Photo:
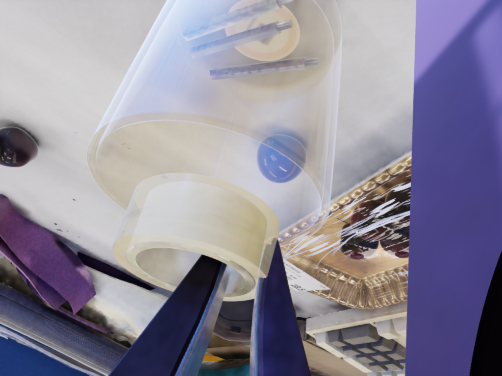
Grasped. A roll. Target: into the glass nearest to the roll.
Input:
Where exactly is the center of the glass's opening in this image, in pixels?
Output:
(207,196)
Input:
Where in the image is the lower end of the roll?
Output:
(206,215)
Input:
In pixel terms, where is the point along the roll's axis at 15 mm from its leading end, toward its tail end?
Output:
(192,264)
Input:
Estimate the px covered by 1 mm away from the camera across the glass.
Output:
1.5
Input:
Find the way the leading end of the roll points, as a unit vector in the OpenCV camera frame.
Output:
[0.19, -0.83, 0.52]
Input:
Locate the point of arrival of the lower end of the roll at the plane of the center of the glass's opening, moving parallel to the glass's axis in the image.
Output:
(219,170)
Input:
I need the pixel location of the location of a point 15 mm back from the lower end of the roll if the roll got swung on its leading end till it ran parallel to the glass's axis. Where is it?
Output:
(192,264)
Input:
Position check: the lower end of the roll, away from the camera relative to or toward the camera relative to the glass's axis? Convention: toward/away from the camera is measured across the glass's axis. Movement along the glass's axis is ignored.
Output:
toward
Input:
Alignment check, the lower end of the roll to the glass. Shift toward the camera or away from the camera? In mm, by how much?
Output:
away, 16.8 mm
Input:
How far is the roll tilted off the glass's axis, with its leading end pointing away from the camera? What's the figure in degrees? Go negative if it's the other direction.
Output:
-1
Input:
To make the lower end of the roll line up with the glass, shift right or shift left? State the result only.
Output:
left
